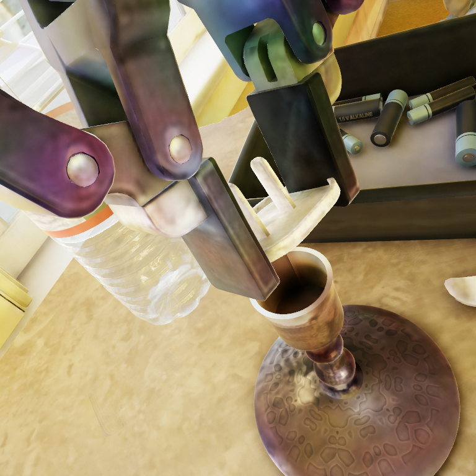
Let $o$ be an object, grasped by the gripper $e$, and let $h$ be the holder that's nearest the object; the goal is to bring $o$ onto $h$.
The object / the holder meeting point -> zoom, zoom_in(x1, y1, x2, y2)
zoom_in(180, 150, 460, 430)
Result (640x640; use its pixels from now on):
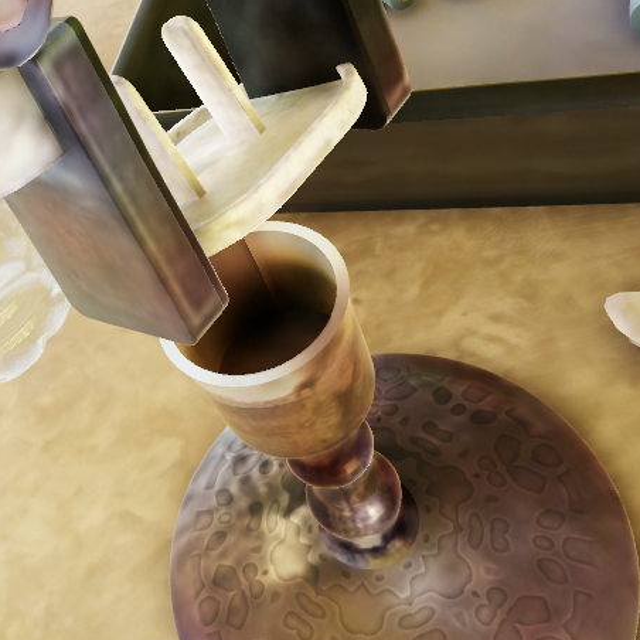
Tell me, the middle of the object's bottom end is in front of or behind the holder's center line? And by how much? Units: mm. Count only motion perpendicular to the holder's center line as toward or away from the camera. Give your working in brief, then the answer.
Lower end at (224, 174), holder at (249, 298)
Gap along the axis ≈ 28.5 mm
Pushed straight on, it lands at (288, 306)
Its miss has a component of 23.6 px toward the viewer
Scale that way ≈ 5.36 px/mm
Offset = 23.6 / 5.36 = 4.4 mm
Answer: in front, 4.4 mm
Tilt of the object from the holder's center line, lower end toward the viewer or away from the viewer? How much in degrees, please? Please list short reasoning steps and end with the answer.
If it were straight, the object would be seen about 47° from end-on
It's seen about 70° from end-on
Its top leans 70 - 47 = 23° away from the viewer, so its lower end points toward the viewer
Answer: toward, 23°
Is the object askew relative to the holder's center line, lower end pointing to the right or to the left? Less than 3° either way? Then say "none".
right
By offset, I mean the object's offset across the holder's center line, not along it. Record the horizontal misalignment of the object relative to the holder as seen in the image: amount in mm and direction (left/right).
4.5 mm right
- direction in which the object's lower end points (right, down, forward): [0.55, 0.77, 0.31]
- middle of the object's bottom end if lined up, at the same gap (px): (181, 170)
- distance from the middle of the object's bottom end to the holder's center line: 6.3 mm
